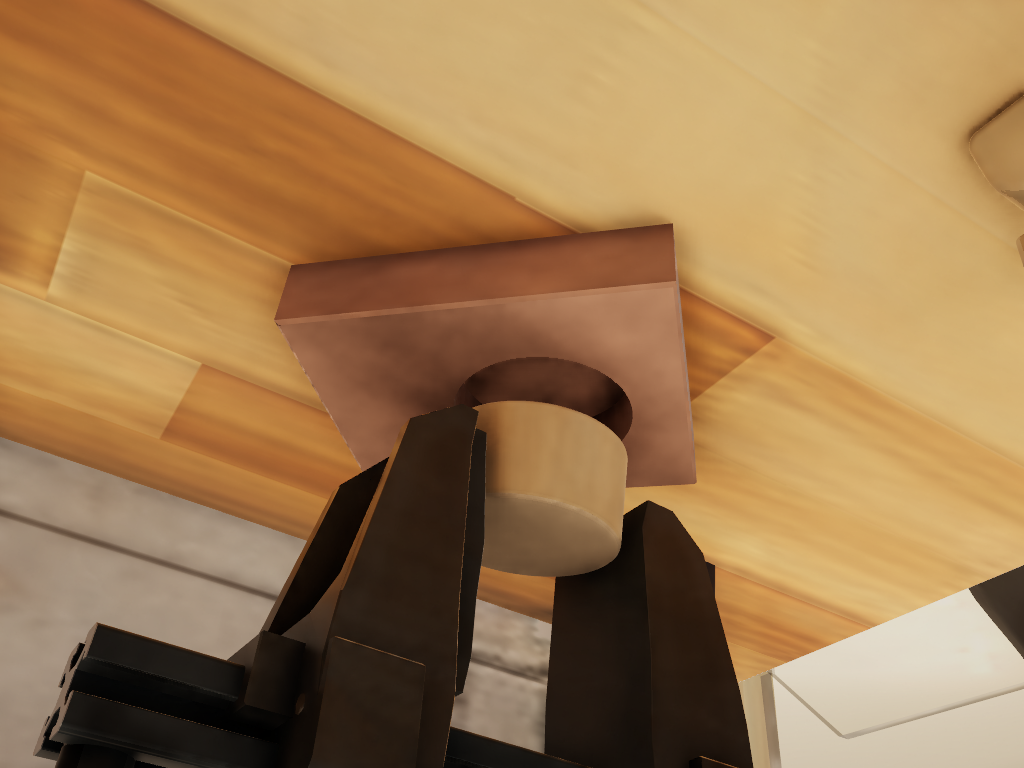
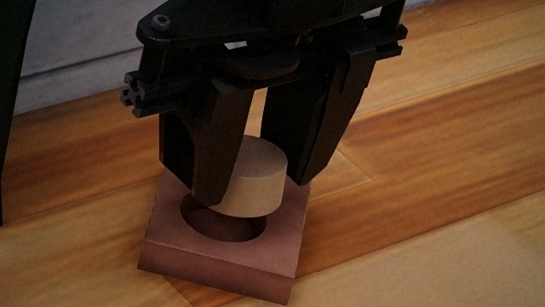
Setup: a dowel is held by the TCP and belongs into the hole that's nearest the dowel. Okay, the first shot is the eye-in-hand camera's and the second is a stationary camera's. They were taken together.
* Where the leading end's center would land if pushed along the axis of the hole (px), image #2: (232, 216)
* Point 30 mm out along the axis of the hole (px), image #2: (243, 137)
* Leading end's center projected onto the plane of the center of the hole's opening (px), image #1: (538, 403)

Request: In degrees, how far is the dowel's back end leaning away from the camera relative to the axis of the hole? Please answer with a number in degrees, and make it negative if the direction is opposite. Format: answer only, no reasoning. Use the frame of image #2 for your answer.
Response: 5

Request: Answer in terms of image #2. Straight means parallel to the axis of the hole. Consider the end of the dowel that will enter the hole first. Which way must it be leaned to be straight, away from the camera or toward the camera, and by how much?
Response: Away from the camera, 5°
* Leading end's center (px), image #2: (238, 195)

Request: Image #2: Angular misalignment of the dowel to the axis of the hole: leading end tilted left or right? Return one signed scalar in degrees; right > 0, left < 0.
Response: 5
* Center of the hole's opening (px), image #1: (542, 415)
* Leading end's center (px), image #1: (535, 448)
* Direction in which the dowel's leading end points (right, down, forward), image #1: [0.13, -0.83, 0.54]

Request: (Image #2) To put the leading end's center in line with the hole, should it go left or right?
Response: Left

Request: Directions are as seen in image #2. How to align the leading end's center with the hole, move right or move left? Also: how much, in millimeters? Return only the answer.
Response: 3.0 mm left
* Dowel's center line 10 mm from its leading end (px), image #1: (526, 510)
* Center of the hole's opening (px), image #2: (223, 214)
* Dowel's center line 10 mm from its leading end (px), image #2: (242, 167)

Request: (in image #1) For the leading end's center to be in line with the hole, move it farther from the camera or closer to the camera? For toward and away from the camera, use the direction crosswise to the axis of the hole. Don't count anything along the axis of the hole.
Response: Farther

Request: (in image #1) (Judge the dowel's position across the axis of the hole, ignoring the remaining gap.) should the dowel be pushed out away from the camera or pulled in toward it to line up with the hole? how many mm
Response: pushed out away from the camera, 2.9 mm
